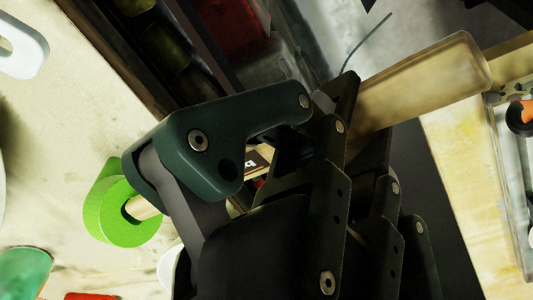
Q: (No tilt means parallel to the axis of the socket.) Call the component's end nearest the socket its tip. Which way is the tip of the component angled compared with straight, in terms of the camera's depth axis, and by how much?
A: Away from the camera, 10°
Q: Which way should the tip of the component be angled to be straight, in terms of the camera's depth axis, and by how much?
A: Toward the camera, 10°
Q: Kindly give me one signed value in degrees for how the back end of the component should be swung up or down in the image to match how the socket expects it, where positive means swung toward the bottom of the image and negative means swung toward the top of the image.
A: +14°
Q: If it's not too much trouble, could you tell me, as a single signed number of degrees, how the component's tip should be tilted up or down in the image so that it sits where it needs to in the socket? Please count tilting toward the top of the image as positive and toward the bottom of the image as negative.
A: +14°
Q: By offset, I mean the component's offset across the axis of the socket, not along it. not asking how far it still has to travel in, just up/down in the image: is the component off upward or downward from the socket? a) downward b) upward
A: b
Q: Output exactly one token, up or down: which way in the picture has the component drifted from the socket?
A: up
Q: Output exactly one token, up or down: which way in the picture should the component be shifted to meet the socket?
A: down
